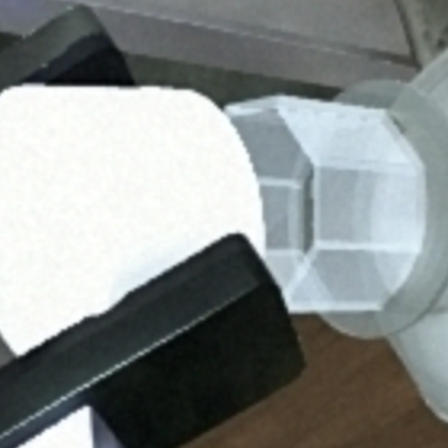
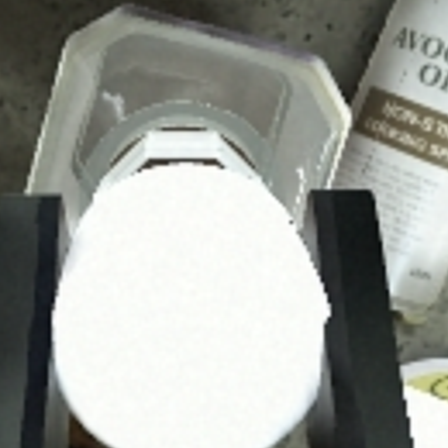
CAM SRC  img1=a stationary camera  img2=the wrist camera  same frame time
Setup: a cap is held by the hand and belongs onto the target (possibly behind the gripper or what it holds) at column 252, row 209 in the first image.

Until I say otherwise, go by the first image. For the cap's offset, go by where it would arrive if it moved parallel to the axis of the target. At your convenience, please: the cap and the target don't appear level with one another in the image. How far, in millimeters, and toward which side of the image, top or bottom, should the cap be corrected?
Toward the top, 3 mm

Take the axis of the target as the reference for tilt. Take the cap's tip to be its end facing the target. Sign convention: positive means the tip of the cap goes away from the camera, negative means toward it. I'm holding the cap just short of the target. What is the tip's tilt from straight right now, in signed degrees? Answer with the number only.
-1.5

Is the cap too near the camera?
No

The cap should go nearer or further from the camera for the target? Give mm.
Nearer, 2 mm.

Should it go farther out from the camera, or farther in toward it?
Farther in toward the camera, 2 mm.

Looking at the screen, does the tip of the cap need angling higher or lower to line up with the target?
Lower

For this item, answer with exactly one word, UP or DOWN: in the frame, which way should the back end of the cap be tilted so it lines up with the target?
UP

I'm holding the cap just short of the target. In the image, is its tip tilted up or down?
Up
